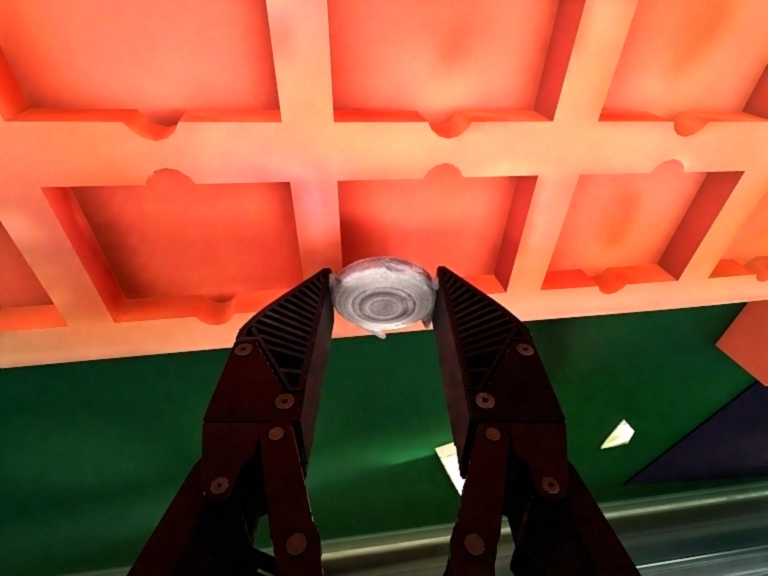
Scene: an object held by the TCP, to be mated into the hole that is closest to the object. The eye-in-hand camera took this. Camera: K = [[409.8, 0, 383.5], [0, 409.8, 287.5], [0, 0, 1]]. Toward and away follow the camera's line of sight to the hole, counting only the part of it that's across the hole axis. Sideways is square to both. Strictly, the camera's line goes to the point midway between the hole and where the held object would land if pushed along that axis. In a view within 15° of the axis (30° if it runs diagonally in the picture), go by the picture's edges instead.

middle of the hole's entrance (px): [433, 243]
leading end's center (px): [383, 287]
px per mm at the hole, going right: 2.3
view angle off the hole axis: 35°
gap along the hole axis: 14 mm
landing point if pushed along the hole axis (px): [378, 268]
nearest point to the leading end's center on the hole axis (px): [443, 261]
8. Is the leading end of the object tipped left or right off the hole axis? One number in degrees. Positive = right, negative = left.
+14
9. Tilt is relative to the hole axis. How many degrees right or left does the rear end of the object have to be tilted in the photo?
14° right.
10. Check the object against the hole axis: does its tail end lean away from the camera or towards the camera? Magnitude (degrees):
11° away
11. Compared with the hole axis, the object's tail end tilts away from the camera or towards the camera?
away
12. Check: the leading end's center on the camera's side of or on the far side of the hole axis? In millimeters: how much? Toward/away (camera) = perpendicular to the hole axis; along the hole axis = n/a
1 mm to the far side
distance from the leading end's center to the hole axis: 26 mm
